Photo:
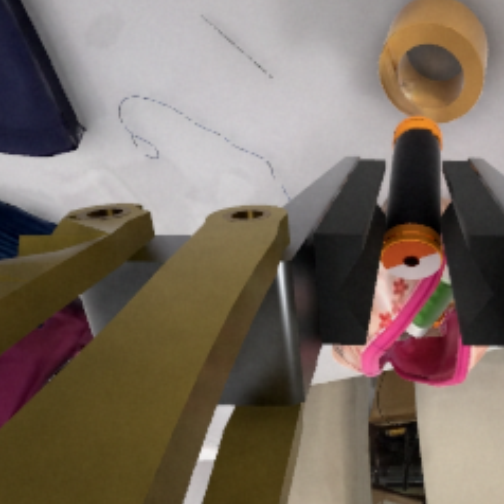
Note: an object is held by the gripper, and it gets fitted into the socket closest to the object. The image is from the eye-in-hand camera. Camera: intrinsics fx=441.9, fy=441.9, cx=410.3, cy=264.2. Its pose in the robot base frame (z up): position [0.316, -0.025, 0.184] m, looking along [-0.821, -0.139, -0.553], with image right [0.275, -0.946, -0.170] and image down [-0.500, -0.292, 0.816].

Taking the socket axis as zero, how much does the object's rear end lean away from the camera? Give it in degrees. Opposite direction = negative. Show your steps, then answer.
If it were straight, the object would be seen about 40° from end-on
It's seen about 35° from end-on
Its rear end leans 40 - 35 = 5° closer to the camera, so its leading end points farther from the camera
Answer: -5
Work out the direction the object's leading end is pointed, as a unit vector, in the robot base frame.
[-0.12, 0.10, -0.99]
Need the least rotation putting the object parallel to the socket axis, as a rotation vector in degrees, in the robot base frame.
[-6, -7, 0]
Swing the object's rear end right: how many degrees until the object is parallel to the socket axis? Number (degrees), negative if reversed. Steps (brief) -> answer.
Leading end at (417, 136)
50 mm back along its center line: (412, 239)
If it were straight, that would be at (390, 246)
The difference has a component of 18.8 px right
At about 3.39 px/mm, that's 18.8 / 3.39 = 5.5 mm
Its rear end leans asin(5.5 / 50) = 6° that way, so its leading end points left
Answer: -6
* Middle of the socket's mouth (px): (430, 78)
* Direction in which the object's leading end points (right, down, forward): [0.04, -0.78, 0.63]
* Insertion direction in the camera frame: [0.17, -0.82, 0.55]
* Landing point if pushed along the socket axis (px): (432, 78)
